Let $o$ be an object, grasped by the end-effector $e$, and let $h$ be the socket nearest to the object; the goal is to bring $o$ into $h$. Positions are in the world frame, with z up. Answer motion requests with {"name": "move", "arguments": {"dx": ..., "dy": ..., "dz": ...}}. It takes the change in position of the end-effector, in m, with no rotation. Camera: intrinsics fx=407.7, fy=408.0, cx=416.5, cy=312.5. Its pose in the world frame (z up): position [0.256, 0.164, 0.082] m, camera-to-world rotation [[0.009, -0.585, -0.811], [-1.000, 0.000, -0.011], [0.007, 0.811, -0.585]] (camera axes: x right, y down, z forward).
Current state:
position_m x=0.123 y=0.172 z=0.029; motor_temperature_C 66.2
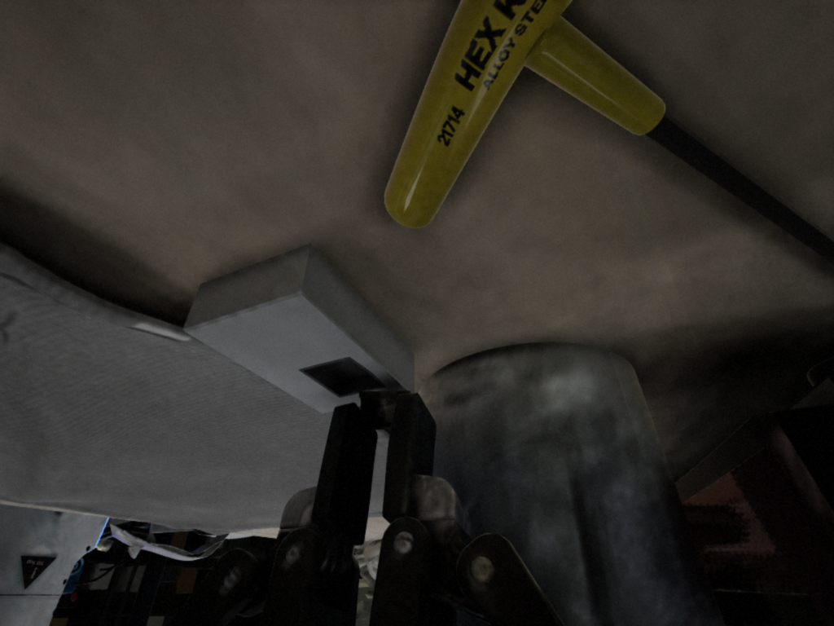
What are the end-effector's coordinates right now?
x=0.123 y=0.172 z=0.029
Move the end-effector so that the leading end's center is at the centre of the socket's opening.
{"name": "move", "arguments": {"dx": 0.004, "dy": 0.016, "dz": -0.006}}
